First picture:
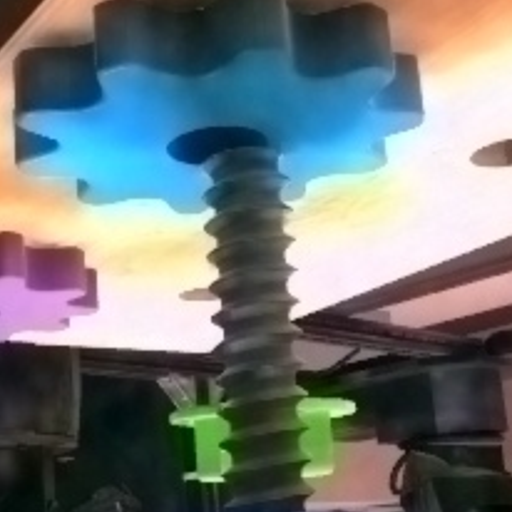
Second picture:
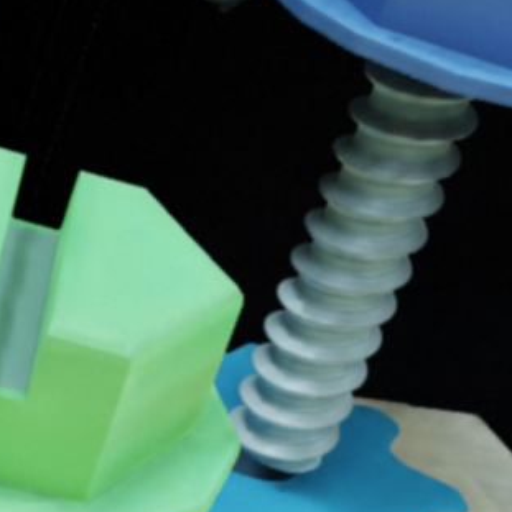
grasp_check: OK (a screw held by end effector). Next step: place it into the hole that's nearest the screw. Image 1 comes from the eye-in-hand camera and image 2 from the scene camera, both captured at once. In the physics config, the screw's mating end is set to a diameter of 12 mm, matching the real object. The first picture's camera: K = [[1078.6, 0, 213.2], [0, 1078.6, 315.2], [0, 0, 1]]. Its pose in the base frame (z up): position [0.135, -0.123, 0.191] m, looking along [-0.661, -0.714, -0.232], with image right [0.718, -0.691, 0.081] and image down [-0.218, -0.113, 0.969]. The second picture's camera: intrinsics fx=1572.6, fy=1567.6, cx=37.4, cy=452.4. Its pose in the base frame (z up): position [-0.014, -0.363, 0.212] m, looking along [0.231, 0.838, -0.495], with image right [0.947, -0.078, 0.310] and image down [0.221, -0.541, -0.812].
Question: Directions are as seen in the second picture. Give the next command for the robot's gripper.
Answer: Swing the screw's rear end 2.5° to the right and 4.5° further from the camera, pivoting on its leading end. Shift the screw 2.8 mm to the left and 0.9 mm further from the camera. Then push it straight in.
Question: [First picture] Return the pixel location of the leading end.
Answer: (240, 156)
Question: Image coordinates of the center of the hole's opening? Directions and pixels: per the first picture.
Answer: (217, 147)
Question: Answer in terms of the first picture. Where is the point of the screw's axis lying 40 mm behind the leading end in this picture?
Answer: (262, 462)
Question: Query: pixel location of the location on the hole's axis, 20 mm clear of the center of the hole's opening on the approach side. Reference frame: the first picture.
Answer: (230, 293)
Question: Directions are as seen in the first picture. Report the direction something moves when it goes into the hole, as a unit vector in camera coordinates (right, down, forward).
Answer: [-0.08, -0.97, 0.23]
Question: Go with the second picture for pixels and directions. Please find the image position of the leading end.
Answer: (270, 445)
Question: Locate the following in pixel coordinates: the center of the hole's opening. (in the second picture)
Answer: (242, 443)
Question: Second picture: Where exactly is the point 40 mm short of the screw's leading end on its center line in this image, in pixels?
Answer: (413, 99)
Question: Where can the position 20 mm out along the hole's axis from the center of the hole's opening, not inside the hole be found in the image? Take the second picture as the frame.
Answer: (316, 282)
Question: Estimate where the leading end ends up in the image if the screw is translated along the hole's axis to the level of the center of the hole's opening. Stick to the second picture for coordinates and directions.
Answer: (265, 457)
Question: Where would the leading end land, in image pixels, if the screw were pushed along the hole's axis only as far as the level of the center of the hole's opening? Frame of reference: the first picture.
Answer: (239, 144)
